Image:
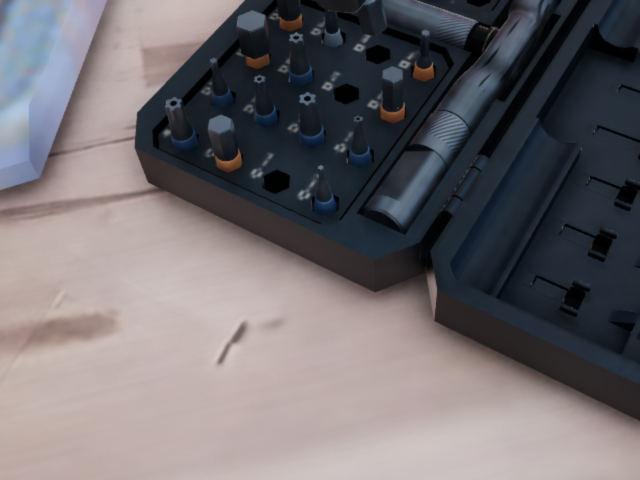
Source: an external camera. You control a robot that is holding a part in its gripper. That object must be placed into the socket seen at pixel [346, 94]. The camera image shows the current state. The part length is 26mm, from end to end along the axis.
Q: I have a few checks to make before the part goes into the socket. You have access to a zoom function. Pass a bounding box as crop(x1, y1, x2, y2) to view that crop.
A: crop(290, 0, 460, 170)
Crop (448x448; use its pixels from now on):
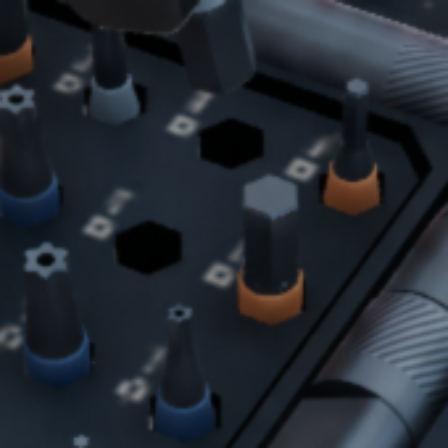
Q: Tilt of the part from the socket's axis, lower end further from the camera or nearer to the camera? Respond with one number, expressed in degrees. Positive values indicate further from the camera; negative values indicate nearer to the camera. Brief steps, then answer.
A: If it were straight, the part would be seen about 49° from end-on
It's seen about 54° from end-on
Its rear end leans 54 - 49 = 5° further from the camera, so its lower end points nearer to the camera
Answer: -5
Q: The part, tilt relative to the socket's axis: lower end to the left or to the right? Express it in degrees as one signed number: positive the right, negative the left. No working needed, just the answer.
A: 11
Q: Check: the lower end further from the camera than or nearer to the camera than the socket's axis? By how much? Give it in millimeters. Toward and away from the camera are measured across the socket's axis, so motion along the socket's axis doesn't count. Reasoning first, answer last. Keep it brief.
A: Lower end at (224, 75), socket at (147, 248)
Gap along the axis ≈ 22.0 mm
Pushed straight in, it lands at (227, 234)
Its miss has a component of 9.3 px further from the camera
Scale that way ≈ 6.77 px/mm
Offset = 9.3 / 6.77 = 1.4 mm
Answer: further, 1.4 mm
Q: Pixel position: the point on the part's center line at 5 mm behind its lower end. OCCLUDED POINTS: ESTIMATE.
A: (212, 33)
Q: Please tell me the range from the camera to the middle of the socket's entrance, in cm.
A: 23.7 cm
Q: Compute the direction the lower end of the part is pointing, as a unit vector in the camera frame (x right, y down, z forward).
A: [0.26, 0.61, 0.75]
